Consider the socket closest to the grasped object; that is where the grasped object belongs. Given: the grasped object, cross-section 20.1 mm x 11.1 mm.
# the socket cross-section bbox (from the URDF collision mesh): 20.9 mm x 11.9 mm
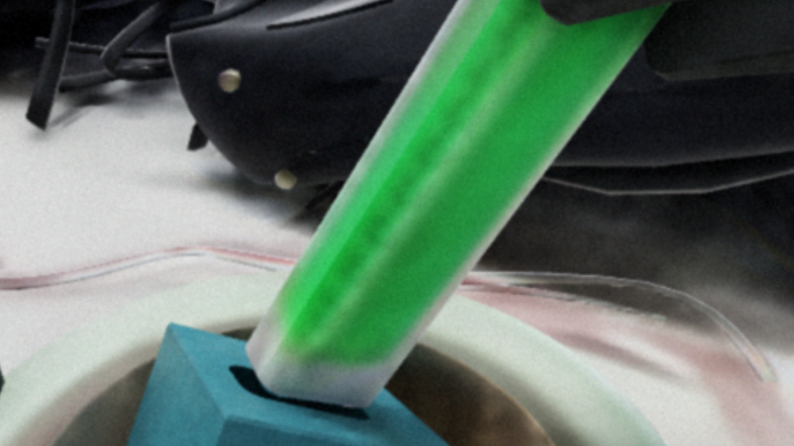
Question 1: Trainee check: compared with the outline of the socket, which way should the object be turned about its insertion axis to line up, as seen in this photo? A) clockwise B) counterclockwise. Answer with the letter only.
A

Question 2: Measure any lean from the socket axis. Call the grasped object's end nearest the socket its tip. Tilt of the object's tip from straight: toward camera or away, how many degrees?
Away, 15°

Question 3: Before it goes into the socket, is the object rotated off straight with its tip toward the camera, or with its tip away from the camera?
It's rotated with its tip away from the camera.

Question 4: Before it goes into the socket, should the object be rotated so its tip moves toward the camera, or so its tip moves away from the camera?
It should be rotated so its tip moves toward the camera.

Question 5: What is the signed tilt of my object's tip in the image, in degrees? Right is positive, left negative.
-11°
